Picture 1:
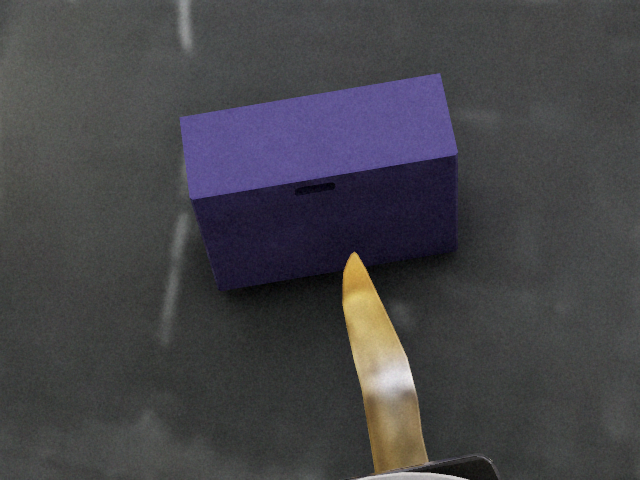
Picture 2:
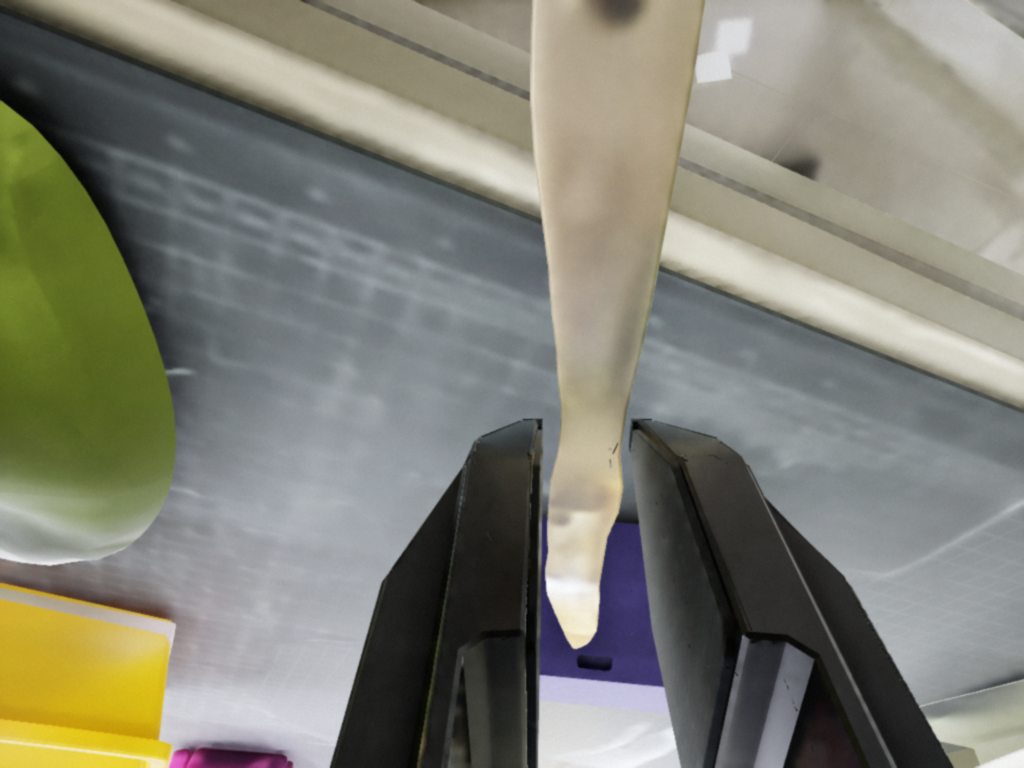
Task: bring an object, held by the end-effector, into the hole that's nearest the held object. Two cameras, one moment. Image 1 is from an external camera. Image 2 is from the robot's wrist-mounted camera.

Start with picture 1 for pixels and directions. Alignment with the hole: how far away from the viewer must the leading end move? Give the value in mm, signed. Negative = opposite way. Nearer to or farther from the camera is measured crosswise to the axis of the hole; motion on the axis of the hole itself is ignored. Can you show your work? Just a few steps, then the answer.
Picture 1: leading end at (352, 251), hole at (314, 188)
Picture 2: leading end at (575, 647), hole at (594, 663)
Let g be the gap along the axis, d the offset away from picture 1's camera, and s the offset to the right in picture 1
s ≈ 6.1 mm
In picture 1 it looks 15.5 mm out along the axis: 0.87 g + 0.5 d = 15.5
In picture 2 it looks 2.2 mm out along the axis: 0.33 g + 0.93 d - 0.18 s = 2.2
Solving: g = 19.8 mm, d = -3.5 mm
Final answer: 3.5
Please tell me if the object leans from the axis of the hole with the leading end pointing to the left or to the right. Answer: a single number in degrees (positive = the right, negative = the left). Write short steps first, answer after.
Leading end at (352, 251)
30 mm back along its center line: (376, 371)
If it were straight, that would be at (374, 371)
The difference has a component of 2.2 px to the right
At about 4.56 px/mm, that's 2.2 / 4.56 = 0.5 mm
Its back end leans asin(0.5 / 30) = 1° that way, so its leading end points to the left
Final answer: -1
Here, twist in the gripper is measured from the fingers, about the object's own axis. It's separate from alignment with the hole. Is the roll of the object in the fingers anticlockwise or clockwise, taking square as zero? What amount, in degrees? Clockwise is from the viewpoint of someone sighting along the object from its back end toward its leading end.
7 degrees clockwise
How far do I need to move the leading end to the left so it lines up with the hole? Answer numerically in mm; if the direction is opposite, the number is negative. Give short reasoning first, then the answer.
Leading end at (352, 251), hole at (314, 188)
Gap along the axis ≈ 19.9 mm
Pushed straight in, it lands at (339, 177)
Its miss has a component of 25.9 px to the right
Scale that way ≈ 4.26 px/mm
Offset = 25.9 / 4.26 = 6.1 mm
Final answer: 6.1
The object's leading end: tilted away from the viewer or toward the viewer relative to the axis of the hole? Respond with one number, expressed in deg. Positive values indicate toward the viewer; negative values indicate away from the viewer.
1
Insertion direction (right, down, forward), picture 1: [-0.15, -0.87, 0.47]
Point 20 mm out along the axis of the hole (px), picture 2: (600, 636)
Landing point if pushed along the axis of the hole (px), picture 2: (572, 674)
